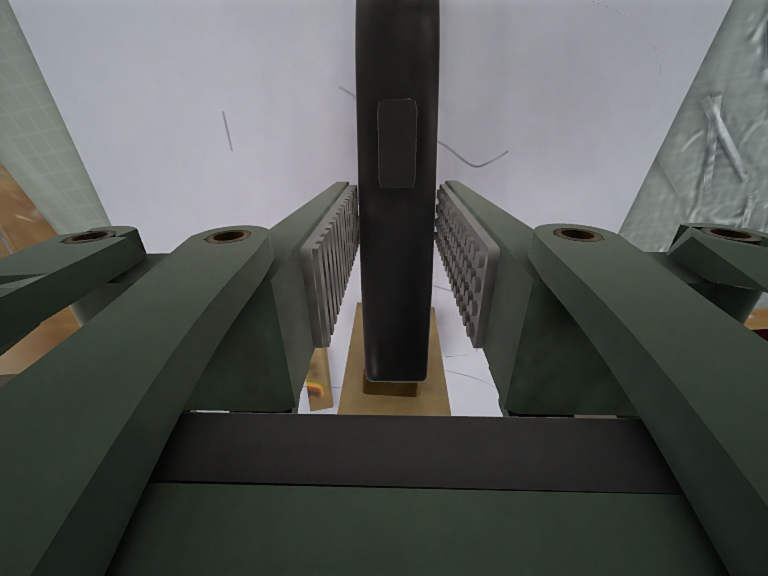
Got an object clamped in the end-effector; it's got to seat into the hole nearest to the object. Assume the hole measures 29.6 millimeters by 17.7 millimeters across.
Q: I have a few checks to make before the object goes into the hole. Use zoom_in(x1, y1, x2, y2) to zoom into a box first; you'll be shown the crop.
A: zoom_in(260, 140, 580, 460)
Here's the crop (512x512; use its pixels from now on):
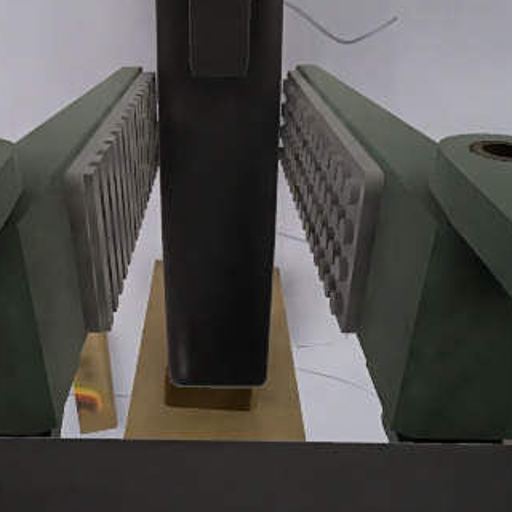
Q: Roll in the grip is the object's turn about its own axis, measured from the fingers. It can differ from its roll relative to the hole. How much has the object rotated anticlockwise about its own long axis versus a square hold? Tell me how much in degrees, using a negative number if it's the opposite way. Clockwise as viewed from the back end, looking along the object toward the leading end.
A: 0.2
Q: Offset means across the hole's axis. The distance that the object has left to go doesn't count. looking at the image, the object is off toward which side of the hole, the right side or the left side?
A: the right side
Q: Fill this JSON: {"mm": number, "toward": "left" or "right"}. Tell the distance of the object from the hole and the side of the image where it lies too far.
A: {"mm": 2, "toward": "right"}
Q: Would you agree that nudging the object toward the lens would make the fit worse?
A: Yes
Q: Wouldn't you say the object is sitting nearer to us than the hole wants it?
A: Yes
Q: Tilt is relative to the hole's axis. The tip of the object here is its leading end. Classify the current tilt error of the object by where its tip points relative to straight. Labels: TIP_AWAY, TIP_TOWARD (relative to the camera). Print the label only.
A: TIP_TOWARD
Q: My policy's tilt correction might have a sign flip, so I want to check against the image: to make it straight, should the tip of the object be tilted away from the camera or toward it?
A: The tip should be tilted away from the camera.
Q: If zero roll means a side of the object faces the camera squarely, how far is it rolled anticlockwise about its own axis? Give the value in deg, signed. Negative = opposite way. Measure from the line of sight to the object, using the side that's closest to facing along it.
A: 0.5
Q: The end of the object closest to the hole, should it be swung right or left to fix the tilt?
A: It should be swung left.
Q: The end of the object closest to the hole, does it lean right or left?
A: It leans right.
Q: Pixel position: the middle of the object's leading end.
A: (217, 369)
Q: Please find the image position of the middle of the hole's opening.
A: (210, 386)
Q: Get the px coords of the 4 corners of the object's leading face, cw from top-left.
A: (173, 351), (262, 352), (267, 389), (169, 389)
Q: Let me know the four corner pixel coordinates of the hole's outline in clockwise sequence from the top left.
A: (166, 362), (255, 367), (258, 412), (160, 406)
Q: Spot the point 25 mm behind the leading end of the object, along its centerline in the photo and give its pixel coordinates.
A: (217, 301)
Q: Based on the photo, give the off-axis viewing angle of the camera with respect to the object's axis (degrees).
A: 48.6 degrees
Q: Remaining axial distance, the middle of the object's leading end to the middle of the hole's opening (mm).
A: 9 mm
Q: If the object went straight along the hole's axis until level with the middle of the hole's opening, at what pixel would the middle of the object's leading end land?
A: (215, 390)
